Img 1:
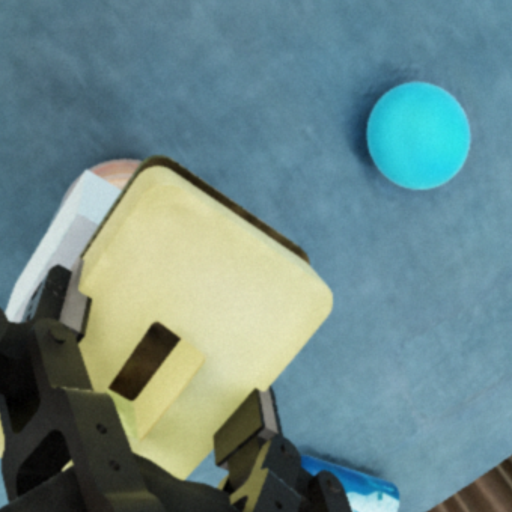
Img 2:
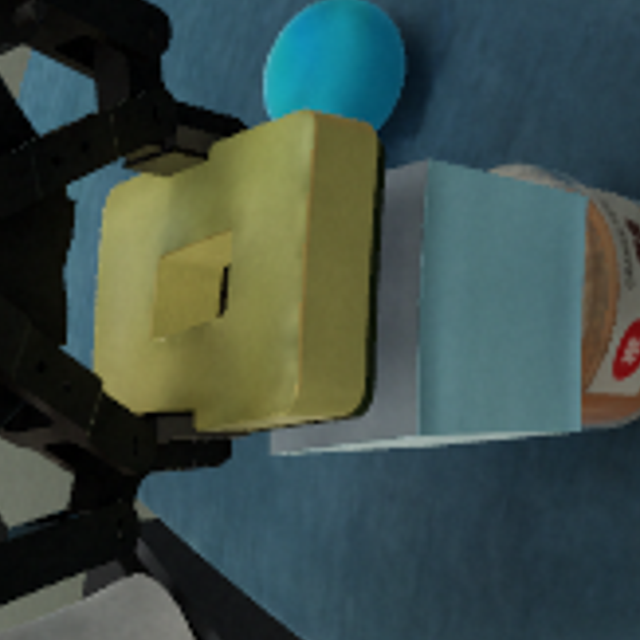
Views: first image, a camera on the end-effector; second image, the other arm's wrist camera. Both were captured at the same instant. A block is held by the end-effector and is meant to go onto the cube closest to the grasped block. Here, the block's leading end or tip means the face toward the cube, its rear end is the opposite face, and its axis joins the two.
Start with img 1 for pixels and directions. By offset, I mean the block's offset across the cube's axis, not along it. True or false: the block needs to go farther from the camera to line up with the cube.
True
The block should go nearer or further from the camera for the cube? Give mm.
Further, 10.1 mm.
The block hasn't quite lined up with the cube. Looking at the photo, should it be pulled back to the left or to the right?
It should be pulled back to the left.
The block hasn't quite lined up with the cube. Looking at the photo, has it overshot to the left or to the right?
It has overshot to the right.
